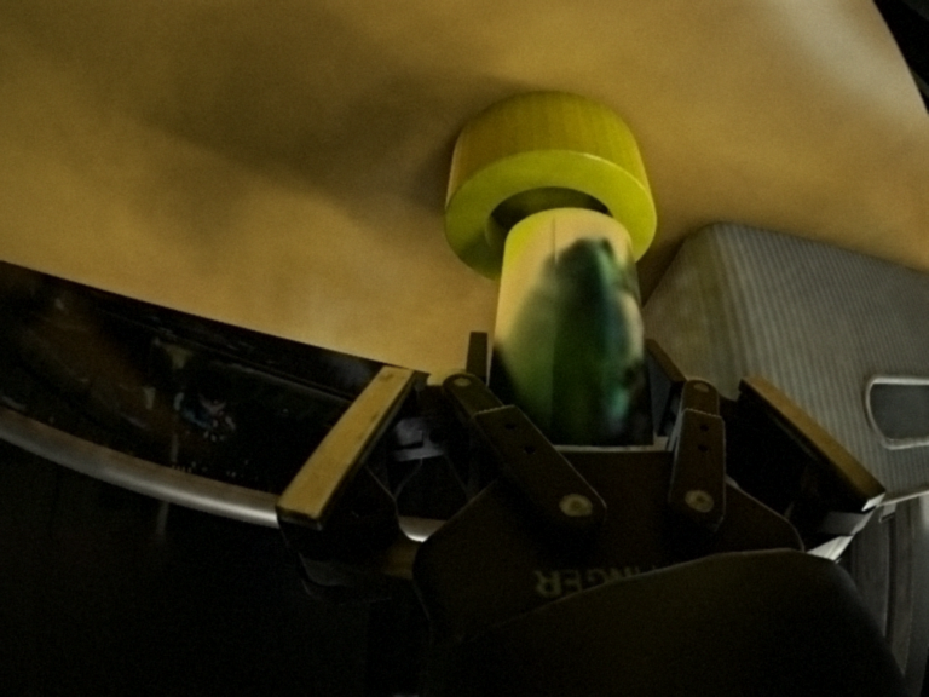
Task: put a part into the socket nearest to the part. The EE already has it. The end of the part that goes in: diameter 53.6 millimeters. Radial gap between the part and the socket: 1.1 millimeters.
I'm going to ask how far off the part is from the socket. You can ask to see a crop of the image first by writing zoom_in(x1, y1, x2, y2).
zoom_in(290, 70, 780, 560)
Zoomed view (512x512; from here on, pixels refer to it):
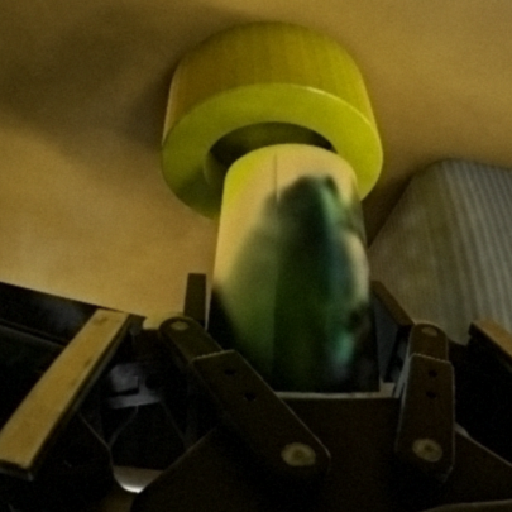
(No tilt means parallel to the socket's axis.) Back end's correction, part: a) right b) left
a
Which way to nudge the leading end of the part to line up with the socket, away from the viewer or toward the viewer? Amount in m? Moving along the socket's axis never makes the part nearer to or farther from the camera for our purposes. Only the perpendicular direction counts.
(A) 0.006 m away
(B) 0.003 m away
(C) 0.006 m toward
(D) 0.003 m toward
B
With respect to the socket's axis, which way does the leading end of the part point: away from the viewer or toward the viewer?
toward
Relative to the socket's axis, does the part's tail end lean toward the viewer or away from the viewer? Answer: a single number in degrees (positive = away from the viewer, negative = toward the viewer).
10
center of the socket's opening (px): (272, 171)
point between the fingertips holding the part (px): (283, 294)
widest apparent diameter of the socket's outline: 137 px
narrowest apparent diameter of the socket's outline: 89 px
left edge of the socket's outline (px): (204, 175)
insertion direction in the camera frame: [0.08, -0.91, 0.42]
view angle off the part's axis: 60°
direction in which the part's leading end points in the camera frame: [0.07, -0.97, 0.25]
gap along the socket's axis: 0.005 m
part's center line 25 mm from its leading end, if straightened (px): (294, 228)
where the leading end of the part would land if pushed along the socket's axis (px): (289, 166)
